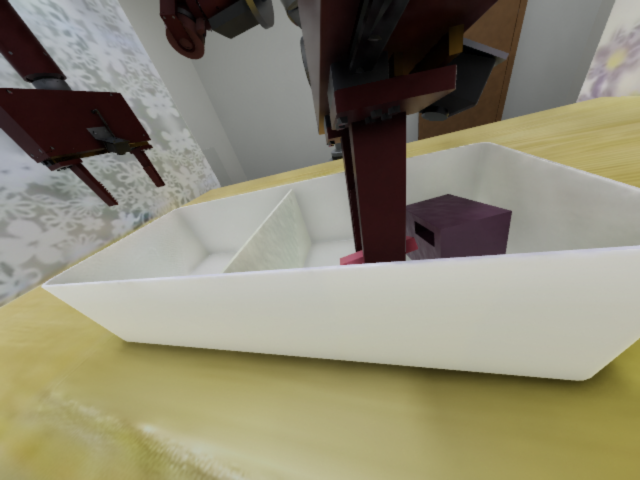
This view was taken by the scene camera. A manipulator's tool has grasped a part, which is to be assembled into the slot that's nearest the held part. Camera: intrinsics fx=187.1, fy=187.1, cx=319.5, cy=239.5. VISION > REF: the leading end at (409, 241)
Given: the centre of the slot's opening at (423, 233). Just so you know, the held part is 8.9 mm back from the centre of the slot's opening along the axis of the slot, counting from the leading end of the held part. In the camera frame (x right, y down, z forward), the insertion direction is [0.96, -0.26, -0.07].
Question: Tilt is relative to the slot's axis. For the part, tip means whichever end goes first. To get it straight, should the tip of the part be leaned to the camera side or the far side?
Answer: Lean it 4° to the far side.

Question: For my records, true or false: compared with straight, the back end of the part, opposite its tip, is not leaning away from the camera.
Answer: False

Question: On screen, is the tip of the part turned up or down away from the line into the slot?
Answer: up

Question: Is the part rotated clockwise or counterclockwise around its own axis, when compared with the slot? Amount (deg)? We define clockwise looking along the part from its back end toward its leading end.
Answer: 20° counterclockwise

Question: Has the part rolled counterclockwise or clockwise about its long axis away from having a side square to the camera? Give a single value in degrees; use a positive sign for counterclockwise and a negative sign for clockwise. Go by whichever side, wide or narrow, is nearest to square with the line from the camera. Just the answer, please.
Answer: -13

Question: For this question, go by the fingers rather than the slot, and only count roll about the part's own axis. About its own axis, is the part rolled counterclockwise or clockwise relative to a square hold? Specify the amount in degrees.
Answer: 16° counterclockwise

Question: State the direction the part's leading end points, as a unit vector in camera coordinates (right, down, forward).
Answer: [0.92, -0.37, -0.12]

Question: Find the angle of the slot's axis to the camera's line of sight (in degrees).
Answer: 66

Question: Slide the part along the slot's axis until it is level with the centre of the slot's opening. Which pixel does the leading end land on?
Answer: (424, 237)

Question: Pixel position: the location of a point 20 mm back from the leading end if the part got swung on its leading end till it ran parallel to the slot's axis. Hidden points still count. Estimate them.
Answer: (378, 249)

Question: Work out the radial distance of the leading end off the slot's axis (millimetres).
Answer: 3
